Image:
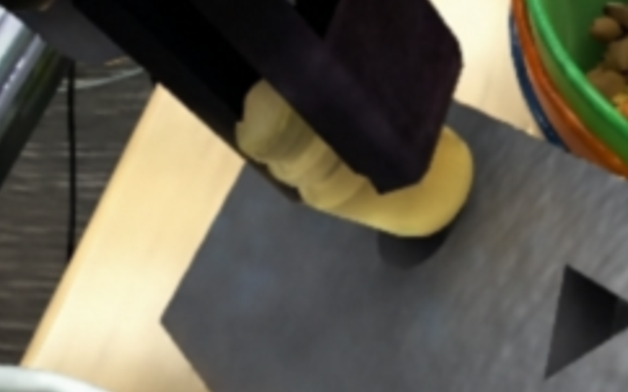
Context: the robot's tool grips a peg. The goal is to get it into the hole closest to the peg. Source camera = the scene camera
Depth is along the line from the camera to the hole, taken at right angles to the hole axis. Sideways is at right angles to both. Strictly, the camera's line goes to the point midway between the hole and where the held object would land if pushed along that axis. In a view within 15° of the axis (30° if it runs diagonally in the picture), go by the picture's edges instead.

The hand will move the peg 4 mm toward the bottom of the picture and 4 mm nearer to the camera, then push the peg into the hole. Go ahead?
Not yet. That move goes the wrong way. Swing the peg's back end 7° toward the top of the picture and 5° further from the camera, pivoting on its leading end. Shift the peg 4 mm toward the bottom of the picture and 4 mm further from the camera. Then guide it straight in.
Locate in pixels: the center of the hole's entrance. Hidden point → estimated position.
(420, 210)
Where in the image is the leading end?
(438, 187)
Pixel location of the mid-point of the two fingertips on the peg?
(385, 130)
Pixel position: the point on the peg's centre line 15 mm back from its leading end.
(351, 152)
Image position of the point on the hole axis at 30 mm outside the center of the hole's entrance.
(242, 106)
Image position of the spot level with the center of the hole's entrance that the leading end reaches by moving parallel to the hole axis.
(450, 195)
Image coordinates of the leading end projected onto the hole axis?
(407, 203)
